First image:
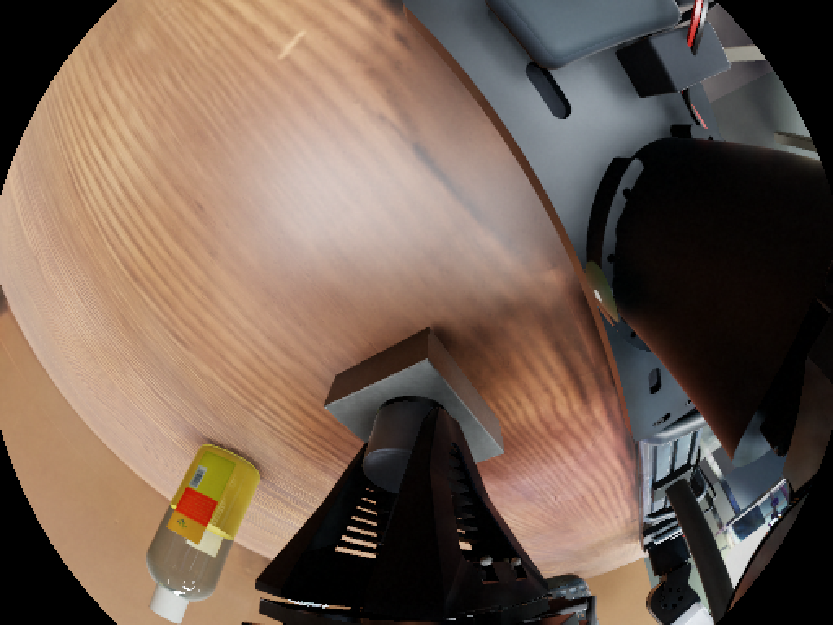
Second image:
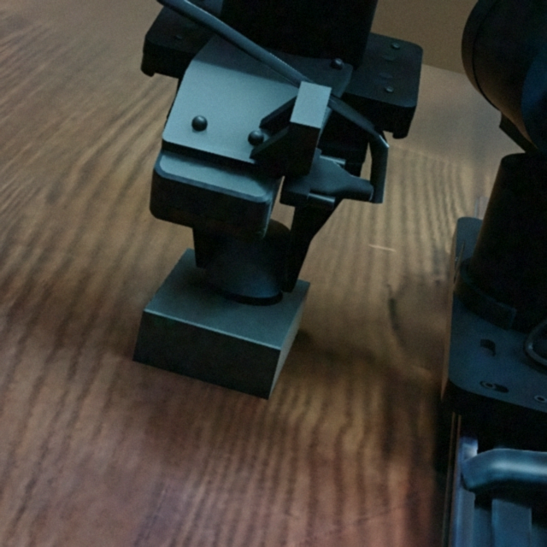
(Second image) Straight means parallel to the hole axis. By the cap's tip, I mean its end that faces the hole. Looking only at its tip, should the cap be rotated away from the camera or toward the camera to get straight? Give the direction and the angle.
Away from the camera, 5°
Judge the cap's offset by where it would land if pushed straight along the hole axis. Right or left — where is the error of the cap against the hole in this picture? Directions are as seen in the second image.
Left
